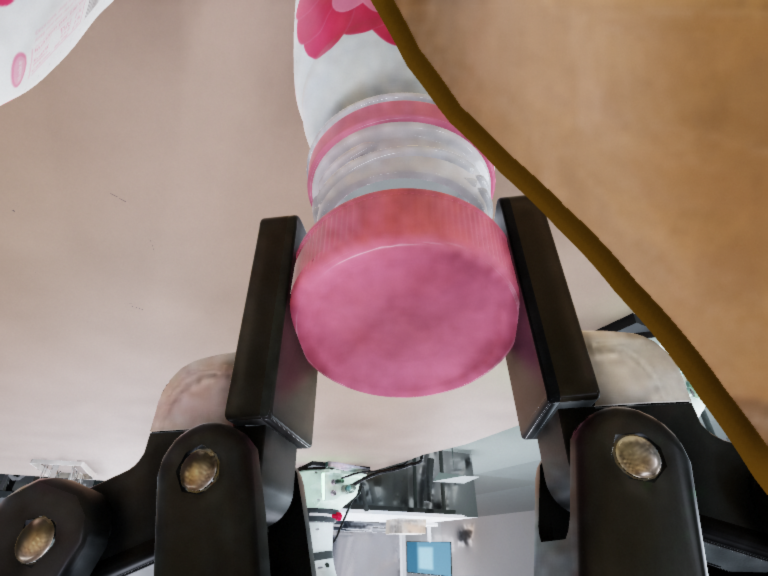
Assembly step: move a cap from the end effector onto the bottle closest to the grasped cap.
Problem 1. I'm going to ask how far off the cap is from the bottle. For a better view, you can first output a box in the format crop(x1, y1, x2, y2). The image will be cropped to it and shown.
crop(210, 90, 560, 440)
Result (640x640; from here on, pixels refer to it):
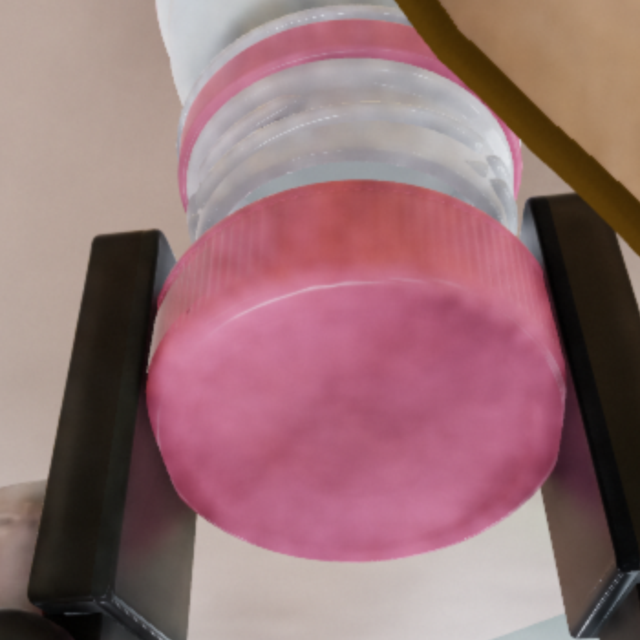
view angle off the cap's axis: 42°
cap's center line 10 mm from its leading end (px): (356, 431)
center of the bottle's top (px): (351, 267)
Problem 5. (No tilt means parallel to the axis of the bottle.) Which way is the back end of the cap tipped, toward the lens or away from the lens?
Toward the lens
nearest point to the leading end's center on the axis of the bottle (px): (354, 361)
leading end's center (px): (353, 359)
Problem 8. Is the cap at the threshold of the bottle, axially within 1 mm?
no
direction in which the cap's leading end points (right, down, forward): [0.01, -0.67, 0.75]
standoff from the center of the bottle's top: 13 mm
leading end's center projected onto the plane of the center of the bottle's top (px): (350, 265)
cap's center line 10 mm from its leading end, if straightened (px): (356, 447)
